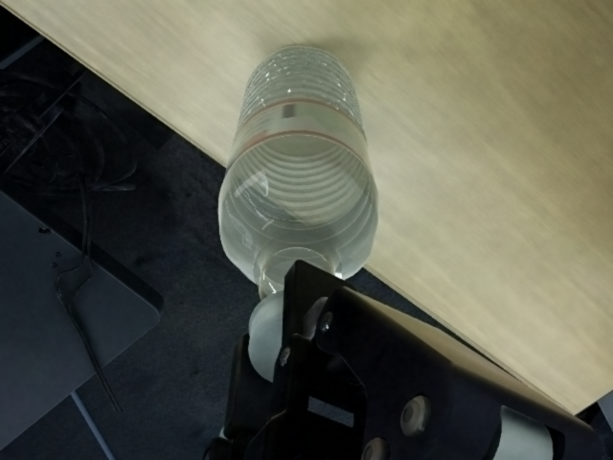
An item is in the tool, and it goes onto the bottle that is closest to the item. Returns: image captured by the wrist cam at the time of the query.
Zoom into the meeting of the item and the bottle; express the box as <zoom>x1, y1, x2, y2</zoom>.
<zoom>190, 160, 370, 340</zoom>
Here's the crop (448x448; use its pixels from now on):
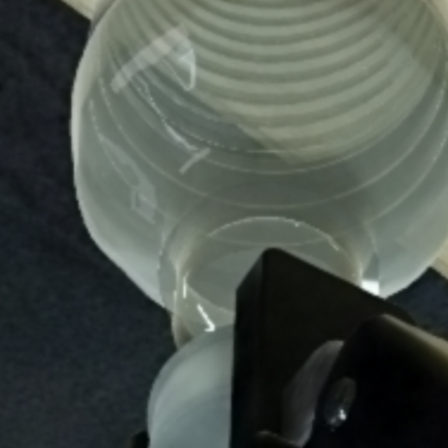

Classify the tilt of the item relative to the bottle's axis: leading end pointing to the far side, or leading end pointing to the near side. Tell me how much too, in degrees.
far side, 3°

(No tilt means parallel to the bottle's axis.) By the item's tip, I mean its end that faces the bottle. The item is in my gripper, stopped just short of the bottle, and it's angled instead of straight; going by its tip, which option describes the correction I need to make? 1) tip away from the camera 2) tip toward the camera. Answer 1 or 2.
2

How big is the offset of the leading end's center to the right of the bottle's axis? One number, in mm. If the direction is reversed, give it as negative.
0

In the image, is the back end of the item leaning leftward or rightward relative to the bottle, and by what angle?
Leftward, 3°

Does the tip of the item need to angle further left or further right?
Further left
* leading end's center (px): (268, 419)
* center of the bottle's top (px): (268, 294)
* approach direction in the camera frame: [0.00, -0.52, 0.86]
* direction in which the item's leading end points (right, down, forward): [0.05, -0.48, 0.88]
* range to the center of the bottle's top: 21.3 cm
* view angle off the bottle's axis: 36°
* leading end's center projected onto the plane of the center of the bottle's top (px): (270, 294)
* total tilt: 4°
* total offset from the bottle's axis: 0 mm
